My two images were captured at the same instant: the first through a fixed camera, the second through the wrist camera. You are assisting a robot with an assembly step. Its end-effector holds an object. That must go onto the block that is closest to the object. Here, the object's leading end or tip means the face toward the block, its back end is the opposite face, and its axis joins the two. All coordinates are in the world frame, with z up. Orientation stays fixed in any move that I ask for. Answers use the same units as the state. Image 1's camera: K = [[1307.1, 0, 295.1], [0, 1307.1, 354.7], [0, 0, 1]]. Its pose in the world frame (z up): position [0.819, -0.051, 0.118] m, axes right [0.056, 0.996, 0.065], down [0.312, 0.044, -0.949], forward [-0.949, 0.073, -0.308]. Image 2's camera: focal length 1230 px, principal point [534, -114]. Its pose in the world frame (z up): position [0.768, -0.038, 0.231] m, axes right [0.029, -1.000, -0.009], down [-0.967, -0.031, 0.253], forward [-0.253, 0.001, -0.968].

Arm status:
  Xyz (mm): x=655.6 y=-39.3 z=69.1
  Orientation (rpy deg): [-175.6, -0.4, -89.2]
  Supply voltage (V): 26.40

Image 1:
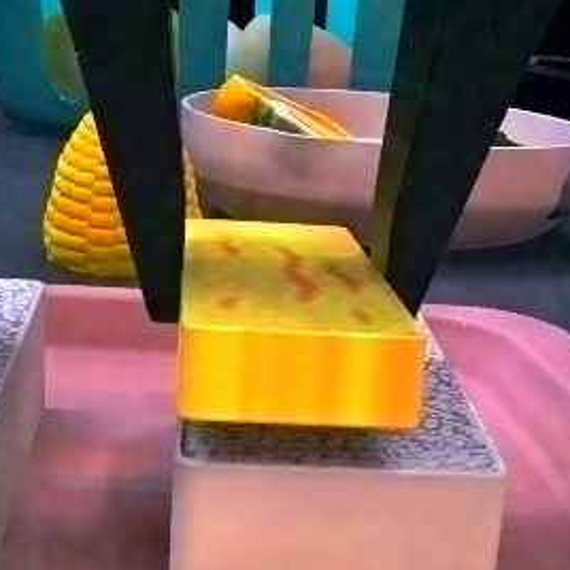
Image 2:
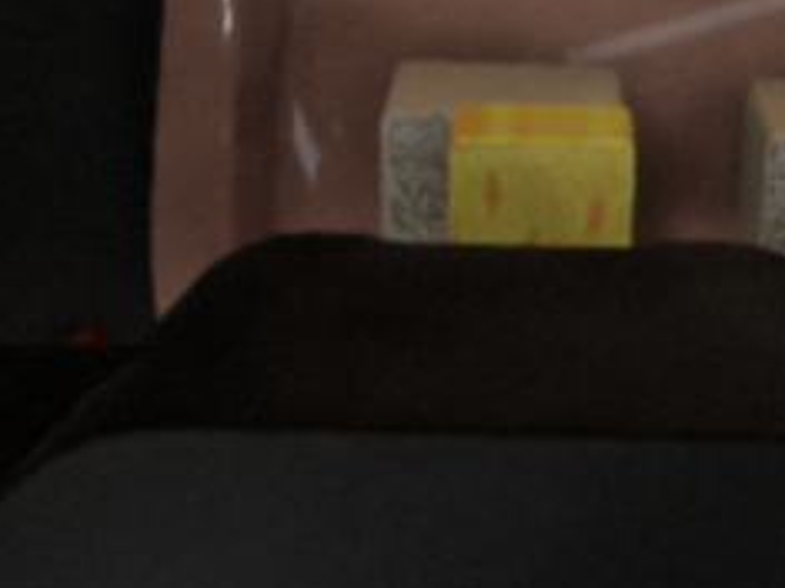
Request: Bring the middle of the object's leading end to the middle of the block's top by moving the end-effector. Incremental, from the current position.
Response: x=-2.3 y=6.2 z=-3.1

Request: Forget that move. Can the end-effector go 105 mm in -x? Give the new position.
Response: x=550.6 y=-39.3 z=69.1
